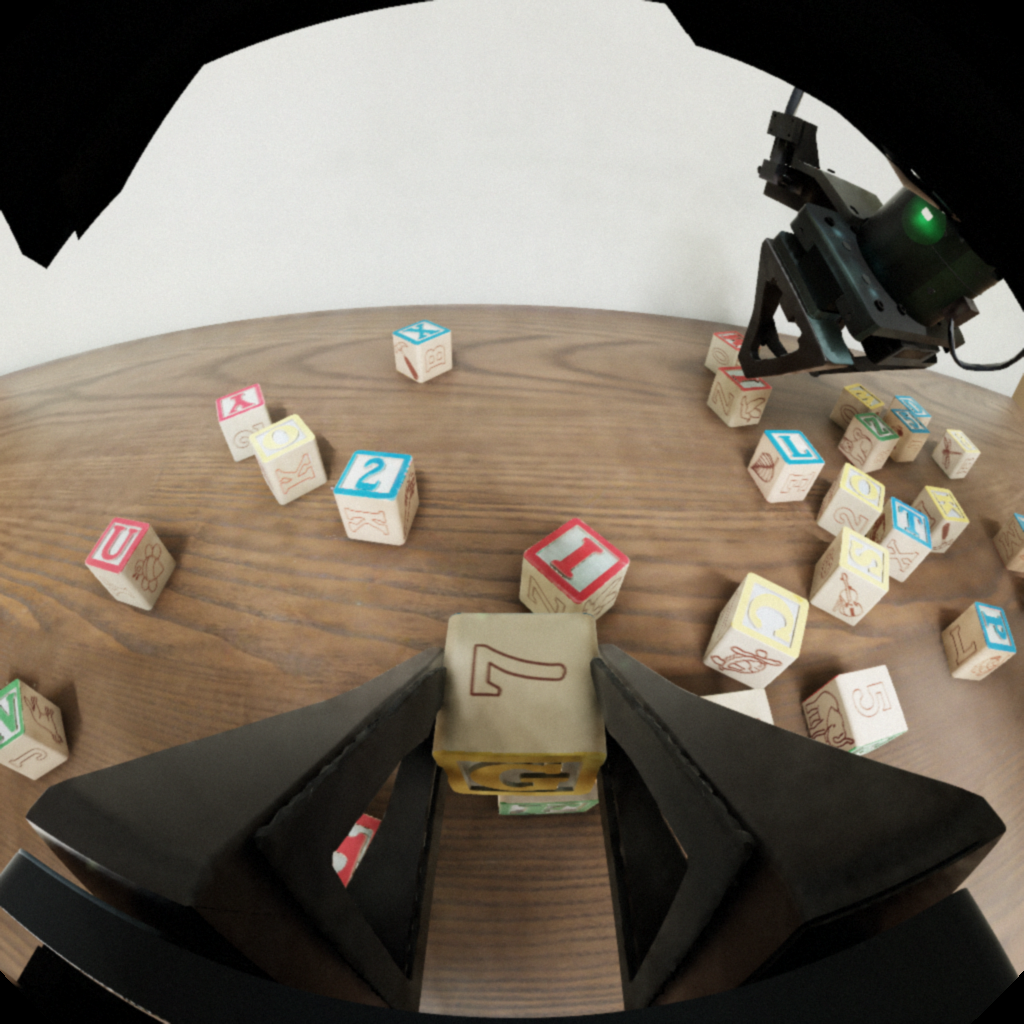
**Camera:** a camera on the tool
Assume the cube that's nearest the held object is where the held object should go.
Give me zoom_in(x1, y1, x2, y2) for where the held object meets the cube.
zoom_in(400, 640, 670, 910)
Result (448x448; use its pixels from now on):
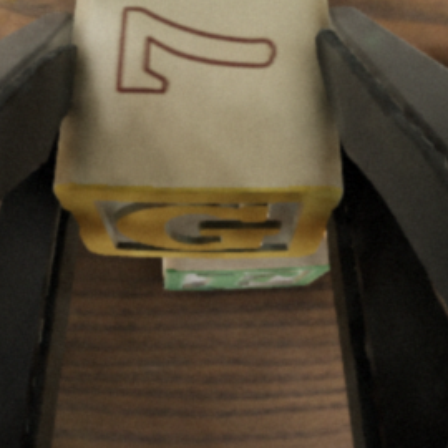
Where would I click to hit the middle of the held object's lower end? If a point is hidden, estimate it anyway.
[204, 158]
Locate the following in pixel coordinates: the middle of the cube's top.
[249, 188]
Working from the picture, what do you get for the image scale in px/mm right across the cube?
5.7
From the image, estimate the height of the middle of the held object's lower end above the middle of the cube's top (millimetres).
27 mm
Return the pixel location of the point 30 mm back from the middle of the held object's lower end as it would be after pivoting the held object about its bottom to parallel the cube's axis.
[220, 83]
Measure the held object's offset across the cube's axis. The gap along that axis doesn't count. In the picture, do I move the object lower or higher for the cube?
Move it higher in the picture.
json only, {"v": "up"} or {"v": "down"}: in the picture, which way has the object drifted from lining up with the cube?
{"v": "down"}
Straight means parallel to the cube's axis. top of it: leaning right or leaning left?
left
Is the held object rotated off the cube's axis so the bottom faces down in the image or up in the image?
Down
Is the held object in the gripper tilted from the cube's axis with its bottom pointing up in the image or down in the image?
Down
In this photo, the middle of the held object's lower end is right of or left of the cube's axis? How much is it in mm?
Left, 10 mm
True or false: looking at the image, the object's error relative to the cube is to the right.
False
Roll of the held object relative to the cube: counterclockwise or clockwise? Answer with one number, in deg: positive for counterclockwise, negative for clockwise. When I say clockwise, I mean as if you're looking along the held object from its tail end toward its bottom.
-2
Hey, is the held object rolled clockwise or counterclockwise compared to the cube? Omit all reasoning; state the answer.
Clockwise
